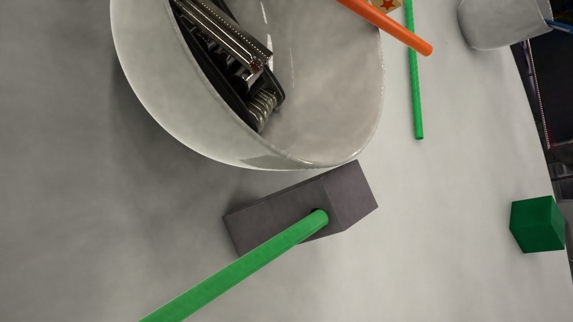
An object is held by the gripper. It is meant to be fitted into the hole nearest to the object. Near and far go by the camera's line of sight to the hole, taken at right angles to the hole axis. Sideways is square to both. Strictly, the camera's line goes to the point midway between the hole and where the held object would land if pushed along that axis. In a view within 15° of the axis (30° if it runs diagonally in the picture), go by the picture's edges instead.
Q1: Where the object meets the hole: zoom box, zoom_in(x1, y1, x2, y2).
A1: zoom_in(260, 170, 360, 270)
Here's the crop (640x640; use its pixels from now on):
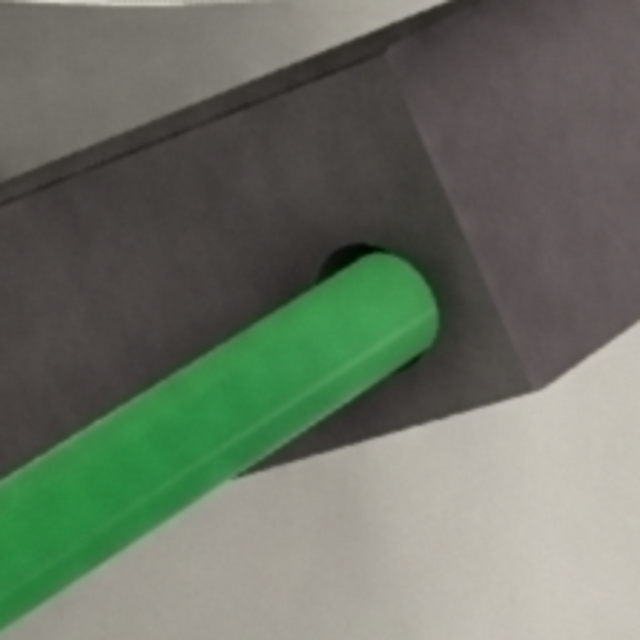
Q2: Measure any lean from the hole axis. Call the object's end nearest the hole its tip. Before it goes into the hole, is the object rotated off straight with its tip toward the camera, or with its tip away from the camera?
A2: It's rotated with its tip toward the camera.
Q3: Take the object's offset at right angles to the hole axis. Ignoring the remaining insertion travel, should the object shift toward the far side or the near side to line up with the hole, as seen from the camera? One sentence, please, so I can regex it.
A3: It should shift toward the far side.
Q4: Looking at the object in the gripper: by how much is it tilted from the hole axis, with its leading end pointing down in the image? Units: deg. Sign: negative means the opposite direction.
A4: -1
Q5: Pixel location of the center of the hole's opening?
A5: (372, 308)
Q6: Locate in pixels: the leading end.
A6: (393, 303)
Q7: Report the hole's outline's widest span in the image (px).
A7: 139 px
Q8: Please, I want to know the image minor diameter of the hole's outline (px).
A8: 104 px
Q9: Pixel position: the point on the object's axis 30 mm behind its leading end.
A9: (121, 479)
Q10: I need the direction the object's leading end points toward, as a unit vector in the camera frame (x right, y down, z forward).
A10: [0.65, -0.31, 0.69]
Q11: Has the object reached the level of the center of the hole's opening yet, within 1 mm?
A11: yes
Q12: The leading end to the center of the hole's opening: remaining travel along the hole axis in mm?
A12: 0.6 mm
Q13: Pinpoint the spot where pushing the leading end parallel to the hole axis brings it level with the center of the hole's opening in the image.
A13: (397, 301)
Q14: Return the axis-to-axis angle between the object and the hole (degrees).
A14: 6°
